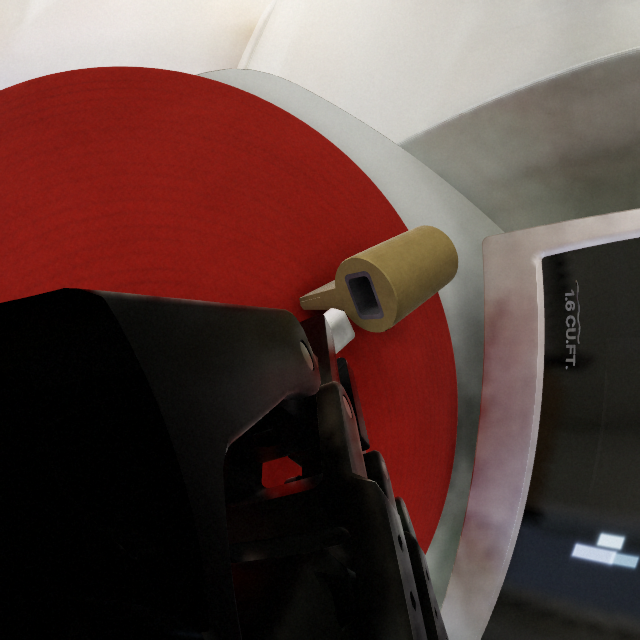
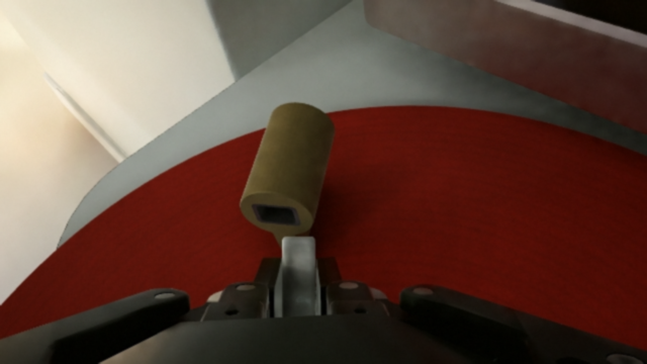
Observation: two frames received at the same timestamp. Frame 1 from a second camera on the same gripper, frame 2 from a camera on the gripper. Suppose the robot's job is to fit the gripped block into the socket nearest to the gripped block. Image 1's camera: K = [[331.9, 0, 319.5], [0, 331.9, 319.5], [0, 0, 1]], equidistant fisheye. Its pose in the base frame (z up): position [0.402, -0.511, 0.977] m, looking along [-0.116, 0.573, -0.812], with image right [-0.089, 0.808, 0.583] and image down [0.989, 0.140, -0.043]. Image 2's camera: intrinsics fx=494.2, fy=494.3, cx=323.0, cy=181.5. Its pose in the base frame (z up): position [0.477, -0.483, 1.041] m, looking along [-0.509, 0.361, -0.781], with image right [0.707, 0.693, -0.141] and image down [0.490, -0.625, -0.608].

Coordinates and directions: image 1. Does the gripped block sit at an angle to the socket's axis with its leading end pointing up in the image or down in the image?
up
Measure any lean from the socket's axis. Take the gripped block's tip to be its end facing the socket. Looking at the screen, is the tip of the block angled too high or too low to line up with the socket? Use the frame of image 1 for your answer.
Too high
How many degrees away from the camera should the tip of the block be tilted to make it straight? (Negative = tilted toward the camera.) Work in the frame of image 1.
12°
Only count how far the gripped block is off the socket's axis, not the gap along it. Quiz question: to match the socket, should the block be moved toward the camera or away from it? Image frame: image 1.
Toward it
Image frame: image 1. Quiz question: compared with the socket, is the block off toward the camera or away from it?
Away from it
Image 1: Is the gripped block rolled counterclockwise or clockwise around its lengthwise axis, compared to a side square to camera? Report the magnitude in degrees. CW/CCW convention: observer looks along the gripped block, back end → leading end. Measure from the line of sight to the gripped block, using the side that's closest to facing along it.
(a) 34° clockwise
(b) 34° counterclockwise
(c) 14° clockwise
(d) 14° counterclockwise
a
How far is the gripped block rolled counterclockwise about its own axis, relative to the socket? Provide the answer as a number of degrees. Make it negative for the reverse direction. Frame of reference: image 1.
-11
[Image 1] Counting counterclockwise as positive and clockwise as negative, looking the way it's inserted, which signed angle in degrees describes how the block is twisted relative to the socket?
-11°
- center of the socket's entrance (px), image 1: (363, 296)
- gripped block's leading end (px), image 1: (344, 321)
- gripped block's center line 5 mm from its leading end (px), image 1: (334, 329)
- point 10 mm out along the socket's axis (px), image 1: (343, 308)
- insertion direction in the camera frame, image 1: [0.72, -0.43, 0.54]
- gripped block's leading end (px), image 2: (298, 239)
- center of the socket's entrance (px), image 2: (276, 215)
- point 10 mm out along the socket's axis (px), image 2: (269, 238)
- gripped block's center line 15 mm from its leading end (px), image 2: (298, 278)
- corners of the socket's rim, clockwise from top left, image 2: (255, 205), (291, 208), (296, 224), (261, 220)
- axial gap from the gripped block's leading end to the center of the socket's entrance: 3 mm
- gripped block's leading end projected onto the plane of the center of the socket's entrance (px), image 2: (300, 232)
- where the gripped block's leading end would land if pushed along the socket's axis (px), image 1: (350, 317)
